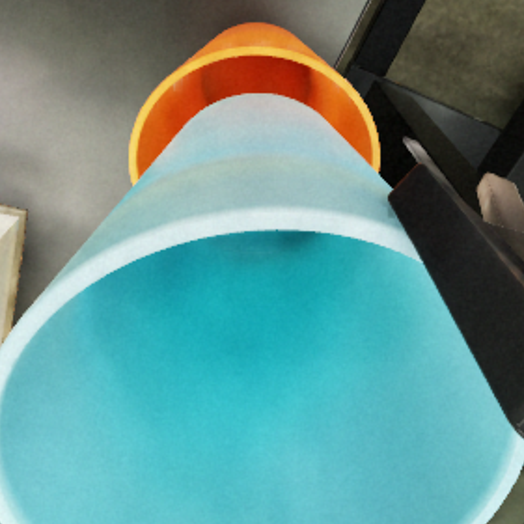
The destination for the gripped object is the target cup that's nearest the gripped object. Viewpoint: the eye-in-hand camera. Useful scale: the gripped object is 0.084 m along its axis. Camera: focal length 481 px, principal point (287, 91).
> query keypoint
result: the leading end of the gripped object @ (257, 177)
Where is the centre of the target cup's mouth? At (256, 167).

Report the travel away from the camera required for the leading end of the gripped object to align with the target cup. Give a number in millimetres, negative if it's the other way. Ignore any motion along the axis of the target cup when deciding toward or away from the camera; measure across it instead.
-0.9
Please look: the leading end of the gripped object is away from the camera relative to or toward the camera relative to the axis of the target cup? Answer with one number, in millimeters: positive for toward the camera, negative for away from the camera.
-0.9
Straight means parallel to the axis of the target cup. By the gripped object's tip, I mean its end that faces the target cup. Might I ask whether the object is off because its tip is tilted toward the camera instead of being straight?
No
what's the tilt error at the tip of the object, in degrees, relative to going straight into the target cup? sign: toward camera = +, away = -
-3°
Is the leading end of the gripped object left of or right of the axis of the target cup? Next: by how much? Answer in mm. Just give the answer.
right, 0.4 mm
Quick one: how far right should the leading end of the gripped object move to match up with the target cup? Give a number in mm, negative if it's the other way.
-0.4
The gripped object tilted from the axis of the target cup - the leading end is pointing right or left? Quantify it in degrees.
left, 1°
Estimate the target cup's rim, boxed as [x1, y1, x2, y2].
[137, 54, 371, 262]
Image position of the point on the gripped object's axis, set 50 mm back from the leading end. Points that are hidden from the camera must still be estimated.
(262, 290)
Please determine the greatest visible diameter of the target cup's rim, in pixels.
234 px
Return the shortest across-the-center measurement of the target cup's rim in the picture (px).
205 px
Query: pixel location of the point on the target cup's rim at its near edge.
(256, 54)
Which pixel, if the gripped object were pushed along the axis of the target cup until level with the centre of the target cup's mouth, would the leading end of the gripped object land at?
(257, 170)
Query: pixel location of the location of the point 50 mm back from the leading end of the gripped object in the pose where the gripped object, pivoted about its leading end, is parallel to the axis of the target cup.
(258, 301)
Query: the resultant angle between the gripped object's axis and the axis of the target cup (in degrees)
3°
